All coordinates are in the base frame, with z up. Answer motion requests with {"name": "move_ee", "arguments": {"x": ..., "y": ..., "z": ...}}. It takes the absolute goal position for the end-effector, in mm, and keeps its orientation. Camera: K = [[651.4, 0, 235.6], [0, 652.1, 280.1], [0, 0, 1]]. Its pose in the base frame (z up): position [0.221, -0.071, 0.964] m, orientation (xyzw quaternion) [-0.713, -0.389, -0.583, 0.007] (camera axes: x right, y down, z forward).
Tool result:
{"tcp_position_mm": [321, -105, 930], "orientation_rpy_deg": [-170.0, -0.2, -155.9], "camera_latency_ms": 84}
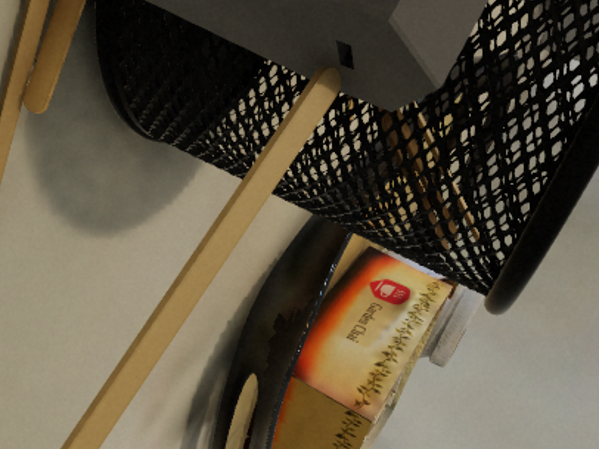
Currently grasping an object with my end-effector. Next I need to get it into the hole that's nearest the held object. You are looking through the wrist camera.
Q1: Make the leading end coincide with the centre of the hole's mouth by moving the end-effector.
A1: {"name": "move_ee", "arguments": {"x": 317, "y": -107, "z": 932}}
